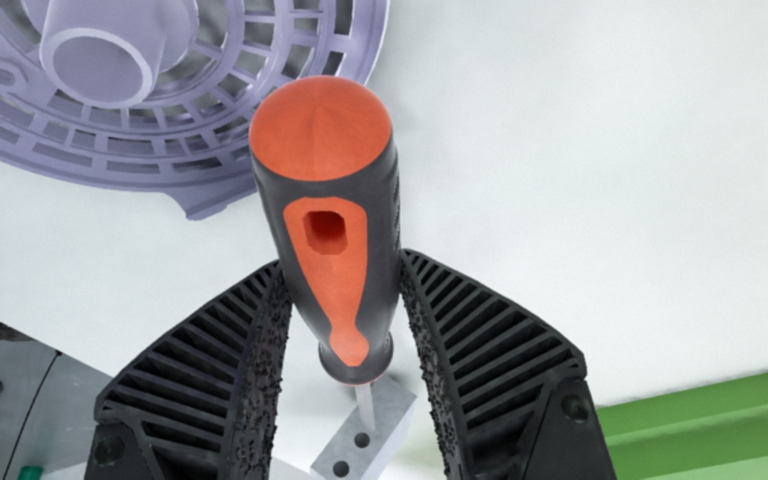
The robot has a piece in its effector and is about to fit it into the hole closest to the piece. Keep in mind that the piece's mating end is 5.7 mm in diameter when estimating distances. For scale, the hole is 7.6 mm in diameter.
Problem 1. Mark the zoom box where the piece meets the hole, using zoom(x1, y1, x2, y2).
zoom(320, 370, 420, 470)
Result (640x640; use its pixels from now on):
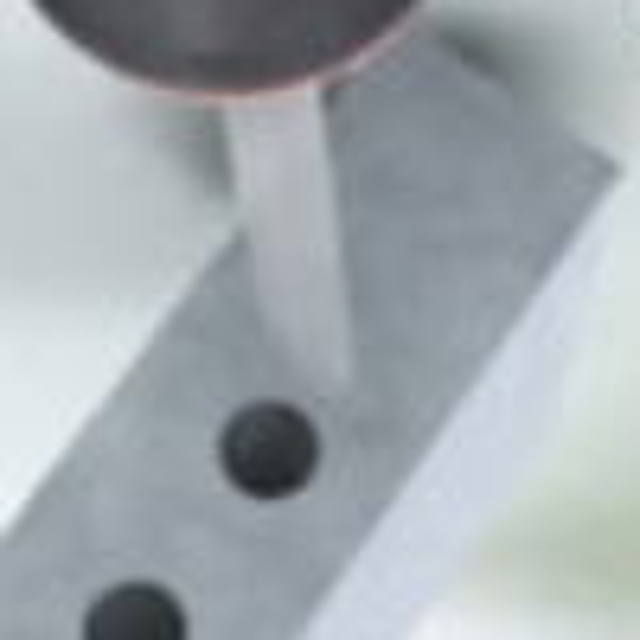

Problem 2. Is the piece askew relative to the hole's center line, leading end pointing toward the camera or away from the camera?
Away

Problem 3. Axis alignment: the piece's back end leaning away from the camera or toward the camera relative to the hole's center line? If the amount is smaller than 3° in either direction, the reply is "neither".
Toward

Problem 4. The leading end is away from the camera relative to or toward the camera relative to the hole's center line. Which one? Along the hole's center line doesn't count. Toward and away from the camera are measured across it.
Away

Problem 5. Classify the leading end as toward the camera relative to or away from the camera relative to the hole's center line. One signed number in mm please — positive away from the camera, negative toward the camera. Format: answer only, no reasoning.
1.3

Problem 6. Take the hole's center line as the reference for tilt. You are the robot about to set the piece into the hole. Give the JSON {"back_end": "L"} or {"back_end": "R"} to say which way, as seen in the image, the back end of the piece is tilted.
{"back_end": "L"}

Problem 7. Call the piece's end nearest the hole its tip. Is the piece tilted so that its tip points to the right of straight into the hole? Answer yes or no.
yes
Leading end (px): (318, 395)
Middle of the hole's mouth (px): (269, 449)
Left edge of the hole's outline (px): (218, 442)
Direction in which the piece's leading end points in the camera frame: [0.02, 0.57, 0.82]
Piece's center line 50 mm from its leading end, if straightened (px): (367, 69)
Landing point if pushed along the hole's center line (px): (311, 438)
